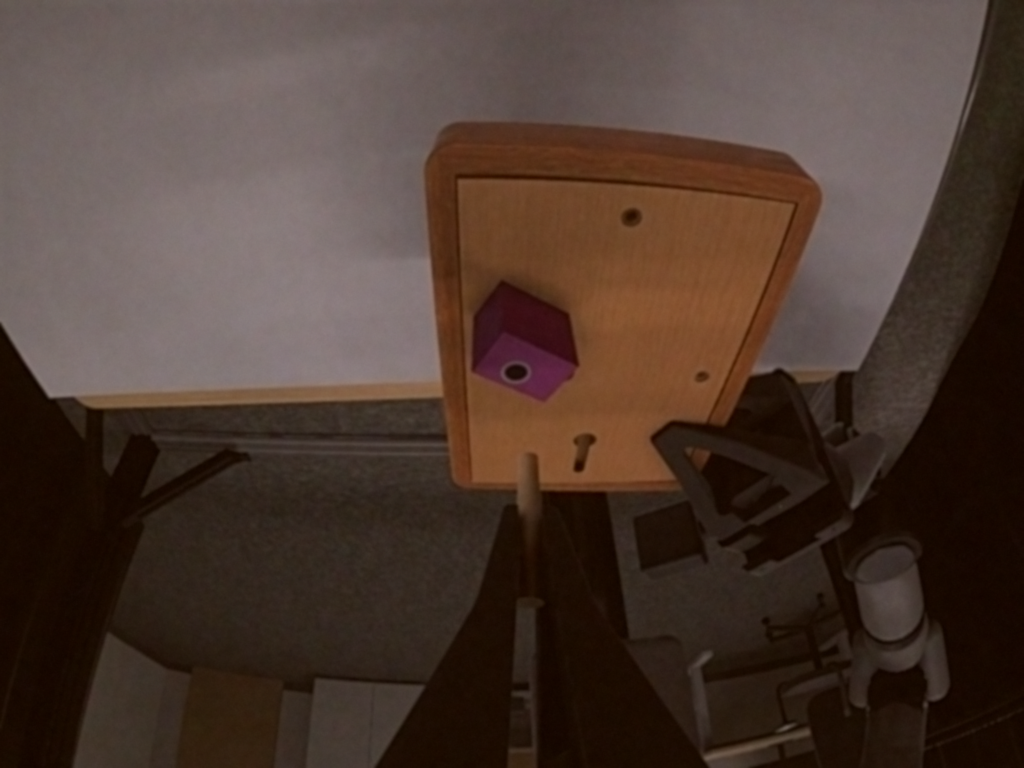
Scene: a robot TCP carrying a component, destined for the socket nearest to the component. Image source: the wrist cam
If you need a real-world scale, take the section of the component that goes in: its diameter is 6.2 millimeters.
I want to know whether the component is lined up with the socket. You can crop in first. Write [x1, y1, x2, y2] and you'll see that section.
[390, 320, 660, 590]
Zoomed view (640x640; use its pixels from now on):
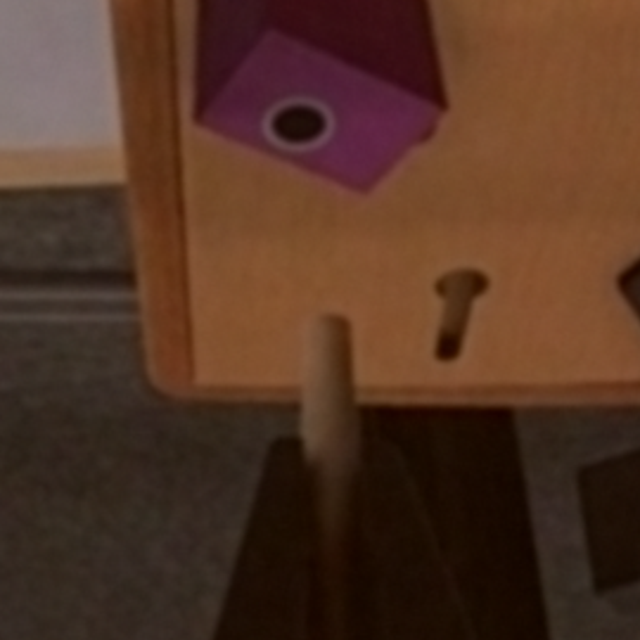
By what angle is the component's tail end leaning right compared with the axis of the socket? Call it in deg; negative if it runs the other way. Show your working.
Leading end at [329, 326]
30 mm back along its center line: [328, 572]
If it were straight, that would be at [345, 566]
The difference has a component of 17.8 px left
At about 10.06 px/mm, that's 17.8 / 10.06 = 1.8 mm
Its tail end leans asin(1.8 / 30) = 3° that way, so its leading end points right
Answer: -3
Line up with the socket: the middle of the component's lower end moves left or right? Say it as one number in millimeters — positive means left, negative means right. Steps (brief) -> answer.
Leading end at [329, 326], socket at [298, 124]
Gap along the axis ≈ 26.8 mm
Pushed straight in, it lands at [317, 157]
Its miss has a component of 16.2 px right
Scale that way ≈ 7.97 px/mm
Offset = 16.2 / 7.97 = 2.0 mm
Answer: 2.0
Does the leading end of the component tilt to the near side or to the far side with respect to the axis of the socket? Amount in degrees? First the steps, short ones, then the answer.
If it were straight, the component would be seen about 53° from end-on
It's seen about 56° from end-on
Its tail end leans 56 - 53 = 3° to the far side, so its leading end points to the near side
Answer: 3° to the near side
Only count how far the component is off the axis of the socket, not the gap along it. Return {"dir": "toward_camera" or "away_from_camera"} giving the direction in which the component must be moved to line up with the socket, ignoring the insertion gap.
{"dir": "toward_camera"}
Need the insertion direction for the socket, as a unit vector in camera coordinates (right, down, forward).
[-0.04, -0.71, 0.71]
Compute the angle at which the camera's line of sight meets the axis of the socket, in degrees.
44
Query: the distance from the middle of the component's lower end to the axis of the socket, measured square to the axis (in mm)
6.3
